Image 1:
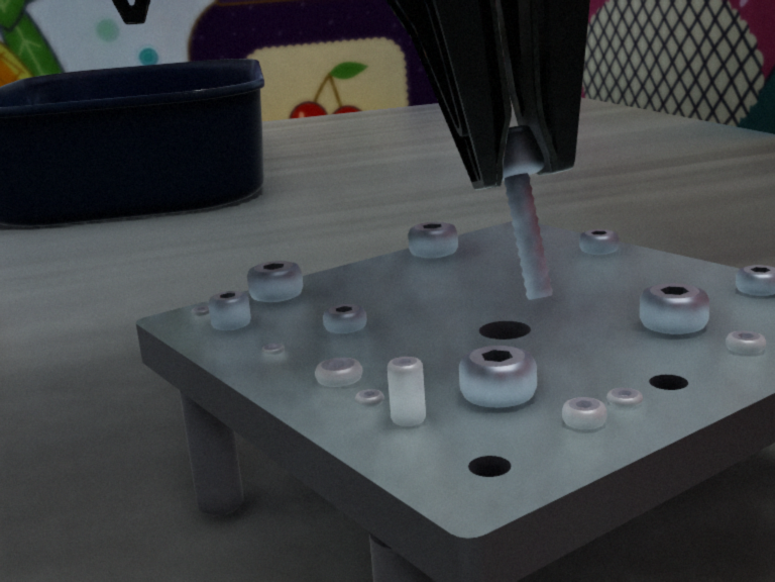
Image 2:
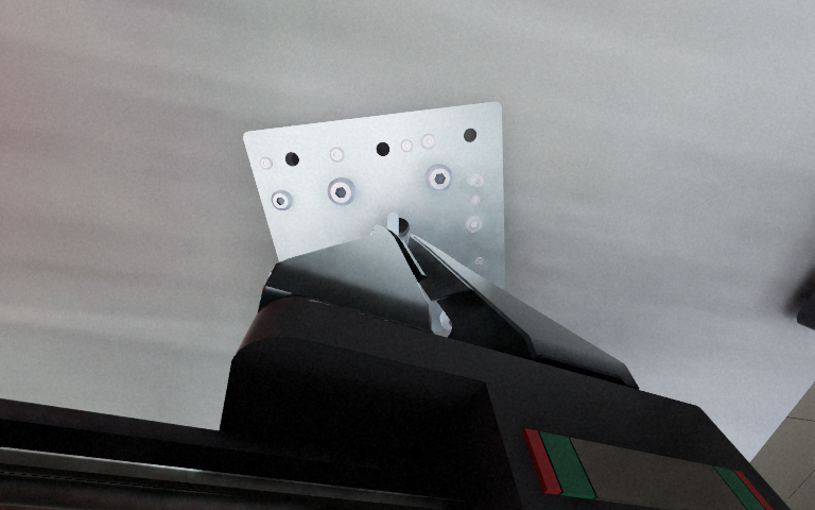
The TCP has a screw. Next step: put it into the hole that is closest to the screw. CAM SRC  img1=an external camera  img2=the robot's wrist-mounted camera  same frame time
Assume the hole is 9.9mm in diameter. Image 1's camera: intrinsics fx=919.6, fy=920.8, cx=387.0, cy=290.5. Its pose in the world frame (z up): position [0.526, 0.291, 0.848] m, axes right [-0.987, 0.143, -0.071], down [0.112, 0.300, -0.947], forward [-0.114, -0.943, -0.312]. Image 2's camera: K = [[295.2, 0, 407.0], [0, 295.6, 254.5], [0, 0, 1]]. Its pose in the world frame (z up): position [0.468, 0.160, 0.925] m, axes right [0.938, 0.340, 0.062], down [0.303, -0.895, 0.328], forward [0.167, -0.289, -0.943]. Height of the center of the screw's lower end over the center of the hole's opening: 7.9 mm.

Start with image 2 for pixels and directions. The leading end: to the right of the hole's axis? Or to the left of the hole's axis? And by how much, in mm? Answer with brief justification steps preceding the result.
Leading end at (393, 216), hole at (399, 227)
Gap along the axis ≈ 7.9 mm
Pushed straight in, it lands at (392, 212)
Its miss has a component of 6.4 px left
Scale that way ≈ 2.06 px/mm
Offset = 6.4 / 2.06 = 3.1 mm
=> 3.1 mm left
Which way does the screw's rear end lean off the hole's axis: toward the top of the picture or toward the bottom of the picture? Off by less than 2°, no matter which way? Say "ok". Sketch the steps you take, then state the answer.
Leading end at (393, 216)
10 mm back along its center line: (392, 228)
If it were straight, that would be at (393, 221)
The difference has a component of 7.7 px toward the bottom of the picture
At about 2.3 px/mm, that's 7.7 / 2.3 = 3.3 mm
Its rear end leans asin(3.3 / 10) = 19° that way, so its leading end points toward the top of the picture
=> down
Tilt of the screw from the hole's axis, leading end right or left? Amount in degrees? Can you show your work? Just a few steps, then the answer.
Leading end at (393, 216)
10 mm back along its center line: (392, 228)
If it were straight, that would be at (393, 221)
The difference has a component of 0.8 px left
At about 2.35 px/mm, that's 0.8 / 2.35 = 0.3 mm
Its rear end leans asin(0.3 / 10) = 2° that way, so its leading end points right
=> 2° right
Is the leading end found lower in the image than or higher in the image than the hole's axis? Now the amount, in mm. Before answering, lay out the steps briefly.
Leading end at (393, 216), hole at (399, 227)
Gap along the axis ≈ 7.9 mm
Pushed straight in, it lands at (392, 212)
Its miss has a component of 15.1 px toward the top of the picture
Scale that way ≈ 2.03 px/mm
Offset = 15.1 / 2.03 = 7.4 mm
=> 7.4 mm higher
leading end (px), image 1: (540, 297)
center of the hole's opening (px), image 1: (504, 330)
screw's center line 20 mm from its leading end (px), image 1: (519, 191)
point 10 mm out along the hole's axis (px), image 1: (503, 280)
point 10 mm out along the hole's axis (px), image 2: (400, 233)
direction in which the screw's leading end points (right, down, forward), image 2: [-0.02, -0.63, 0.78]
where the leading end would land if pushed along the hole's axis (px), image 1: (541, 337)
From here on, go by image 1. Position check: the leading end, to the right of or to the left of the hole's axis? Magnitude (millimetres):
6.8 mm right
